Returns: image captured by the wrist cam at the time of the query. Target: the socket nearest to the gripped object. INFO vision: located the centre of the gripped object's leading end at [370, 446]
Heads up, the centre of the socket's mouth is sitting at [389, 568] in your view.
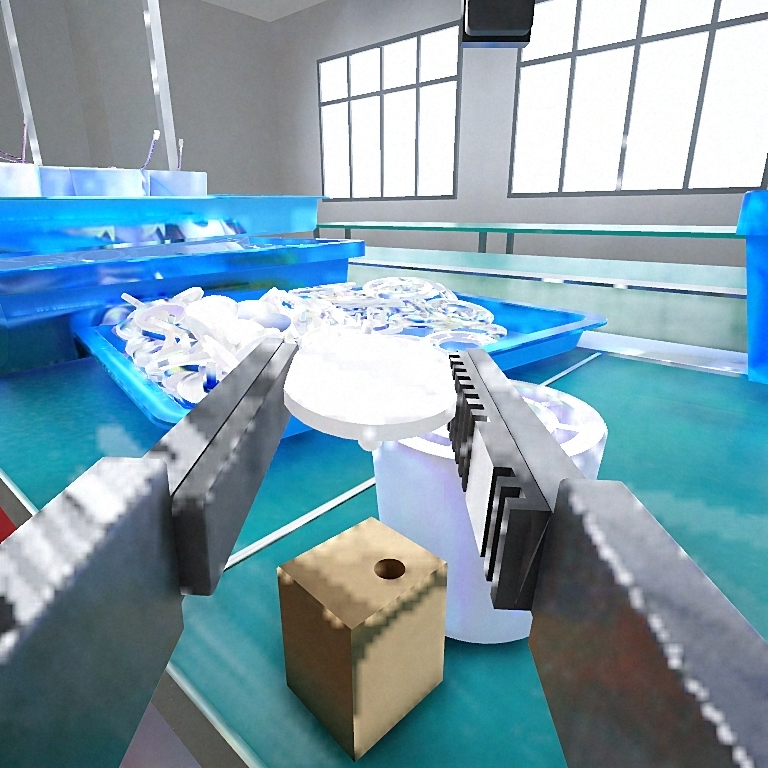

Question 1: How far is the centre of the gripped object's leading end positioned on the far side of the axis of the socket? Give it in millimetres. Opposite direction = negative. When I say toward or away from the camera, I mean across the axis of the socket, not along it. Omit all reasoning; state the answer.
1.7

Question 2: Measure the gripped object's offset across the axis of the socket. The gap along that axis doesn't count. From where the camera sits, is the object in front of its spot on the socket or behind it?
behind

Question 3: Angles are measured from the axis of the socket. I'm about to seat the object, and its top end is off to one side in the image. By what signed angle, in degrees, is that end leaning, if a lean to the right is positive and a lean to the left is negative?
3°

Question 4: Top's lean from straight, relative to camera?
11° toward the camera.

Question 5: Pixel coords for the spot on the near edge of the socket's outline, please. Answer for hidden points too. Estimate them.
[390, 579]

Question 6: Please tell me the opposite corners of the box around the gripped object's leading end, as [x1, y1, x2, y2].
[358, 439, 381, 453]

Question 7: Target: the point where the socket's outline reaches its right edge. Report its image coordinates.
[405, 568]

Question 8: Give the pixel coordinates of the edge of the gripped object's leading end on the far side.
[370, 439]

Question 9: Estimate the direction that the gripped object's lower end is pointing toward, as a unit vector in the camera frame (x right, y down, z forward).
[-0.05, 0.87, 0.49]

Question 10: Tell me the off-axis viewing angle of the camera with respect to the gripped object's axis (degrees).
53

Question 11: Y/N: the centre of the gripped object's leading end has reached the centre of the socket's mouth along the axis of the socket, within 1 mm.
no

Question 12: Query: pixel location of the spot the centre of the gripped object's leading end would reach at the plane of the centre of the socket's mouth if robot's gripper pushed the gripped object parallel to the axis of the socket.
[371, 563]

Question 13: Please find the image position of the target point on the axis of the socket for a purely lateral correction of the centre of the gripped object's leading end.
[389, 449]
